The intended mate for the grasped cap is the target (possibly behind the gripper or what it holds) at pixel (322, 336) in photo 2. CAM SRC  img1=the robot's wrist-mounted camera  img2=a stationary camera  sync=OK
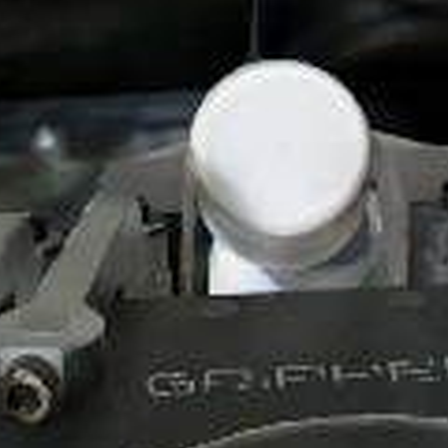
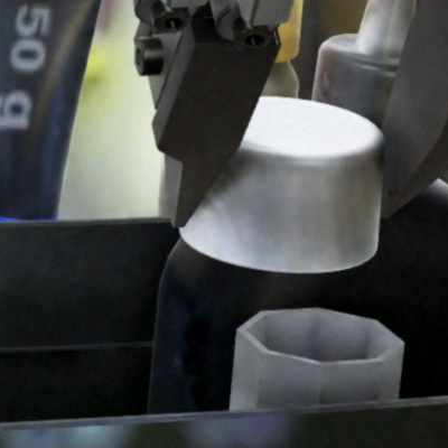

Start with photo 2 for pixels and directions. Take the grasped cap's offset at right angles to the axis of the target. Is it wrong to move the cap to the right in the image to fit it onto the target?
No
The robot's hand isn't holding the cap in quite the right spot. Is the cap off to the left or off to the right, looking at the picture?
It's off to the left.
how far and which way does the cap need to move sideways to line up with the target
8.5 mm right
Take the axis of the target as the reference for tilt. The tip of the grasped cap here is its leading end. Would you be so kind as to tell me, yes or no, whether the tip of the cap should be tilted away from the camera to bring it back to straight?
No
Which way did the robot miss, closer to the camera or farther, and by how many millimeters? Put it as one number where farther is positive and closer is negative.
-3.5 mm
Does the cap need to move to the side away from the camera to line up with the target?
Yes
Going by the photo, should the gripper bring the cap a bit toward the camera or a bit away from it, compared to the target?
A bit away from the camera, 3.5 mm.
